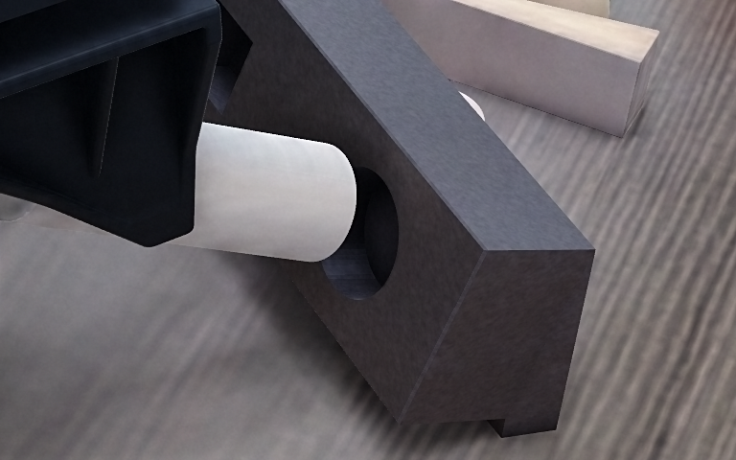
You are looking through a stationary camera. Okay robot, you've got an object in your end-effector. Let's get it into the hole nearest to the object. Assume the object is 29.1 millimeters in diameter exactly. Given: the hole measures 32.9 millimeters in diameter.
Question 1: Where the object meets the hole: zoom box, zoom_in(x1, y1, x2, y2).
zoom_in(110, 30, 430, 350)
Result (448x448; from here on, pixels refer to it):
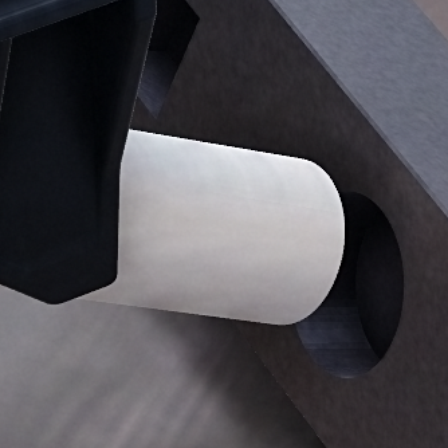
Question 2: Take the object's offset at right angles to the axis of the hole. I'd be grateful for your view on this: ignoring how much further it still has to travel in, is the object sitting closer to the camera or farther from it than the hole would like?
farther
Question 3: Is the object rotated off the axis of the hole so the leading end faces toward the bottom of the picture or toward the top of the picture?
Down
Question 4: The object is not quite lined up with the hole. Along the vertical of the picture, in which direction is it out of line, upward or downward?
Upward
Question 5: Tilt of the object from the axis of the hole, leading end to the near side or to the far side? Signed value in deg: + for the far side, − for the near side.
4
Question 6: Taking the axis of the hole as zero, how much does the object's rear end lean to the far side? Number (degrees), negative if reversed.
-4
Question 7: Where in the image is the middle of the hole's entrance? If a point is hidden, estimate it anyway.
(345, 284)
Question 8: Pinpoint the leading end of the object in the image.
(289, 241)
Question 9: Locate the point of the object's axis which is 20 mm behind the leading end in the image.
(200, 228)
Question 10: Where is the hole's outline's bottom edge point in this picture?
(345, 378)
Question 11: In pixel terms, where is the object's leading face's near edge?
(345, 242)
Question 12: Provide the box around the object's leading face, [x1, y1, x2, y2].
[235, 158, 345, 325]
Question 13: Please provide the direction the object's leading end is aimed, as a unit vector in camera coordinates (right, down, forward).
[0.74, 0.11, 0.66]
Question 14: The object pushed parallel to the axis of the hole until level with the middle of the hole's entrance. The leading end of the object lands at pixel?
(343, 242)
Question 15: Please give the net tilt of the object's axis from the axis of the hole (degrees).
7
